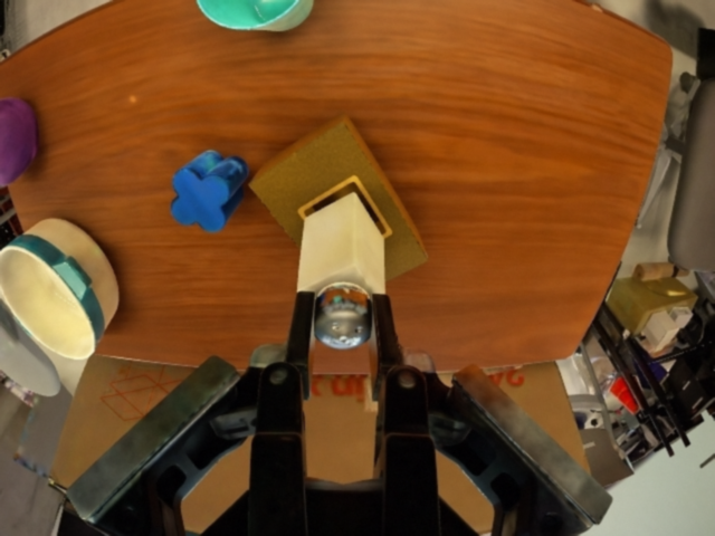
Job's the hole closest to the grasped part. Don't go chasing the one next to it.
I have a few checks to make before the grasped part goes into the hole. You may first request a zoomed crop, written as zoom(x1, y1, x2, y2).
zoom(240, 140, 480, 380)
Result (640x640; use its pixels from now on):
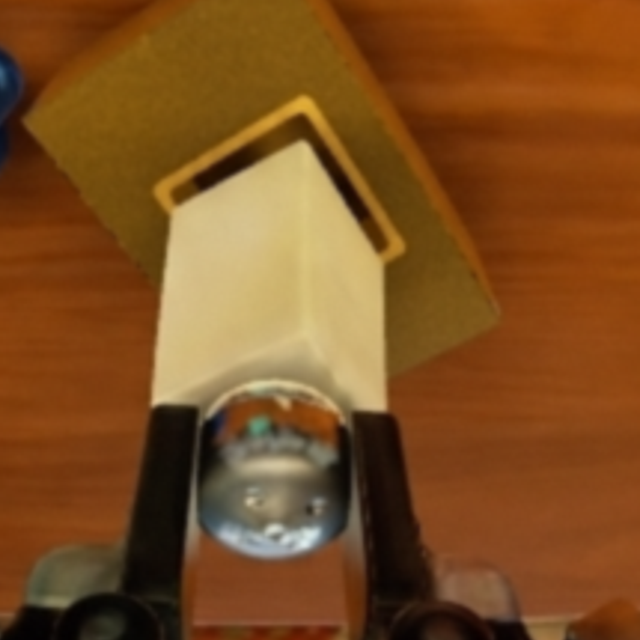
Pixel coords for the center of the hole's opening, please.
[281, 219]
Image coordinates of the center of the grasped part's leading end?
[279, 236]
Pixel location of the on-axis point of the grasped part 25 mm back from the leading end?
[277, 306]
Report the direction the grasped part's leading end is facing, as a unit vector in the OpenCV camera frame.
[-0.02, -0.61, 0.79]
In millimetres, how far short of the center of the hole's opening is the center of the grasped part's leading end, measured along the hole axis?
2 mm
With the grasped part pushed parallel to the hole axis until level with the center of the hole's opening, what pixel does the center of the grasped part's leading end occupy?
[279, 231]
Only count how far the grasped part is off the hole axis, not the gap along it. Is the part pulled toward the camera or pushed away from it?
pushed
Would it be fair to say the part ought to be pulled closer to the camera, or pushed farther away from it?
pulled
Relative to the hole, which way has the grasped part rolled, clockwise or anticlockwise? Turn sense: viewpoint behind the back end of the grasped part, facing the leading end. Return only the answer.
Clockwise
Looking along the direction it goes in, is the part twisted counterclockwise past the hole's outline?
No.
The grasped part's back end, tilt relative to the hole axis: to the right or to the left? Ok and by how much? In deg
0 degrees
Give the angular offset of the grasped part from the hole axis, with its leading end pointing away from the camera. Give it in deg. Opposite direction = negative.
-4
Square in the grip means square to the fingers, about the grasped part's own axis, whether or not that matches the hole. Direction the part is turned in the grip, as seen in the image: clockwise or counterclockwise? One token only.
counterclockwise
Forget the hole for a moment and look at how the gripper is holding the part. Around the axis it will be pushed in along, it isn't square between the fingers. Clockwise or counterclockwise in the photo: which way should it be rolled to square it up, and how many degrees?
clockwise, 34 degrees
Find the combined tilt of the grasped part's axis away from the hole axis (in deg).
4
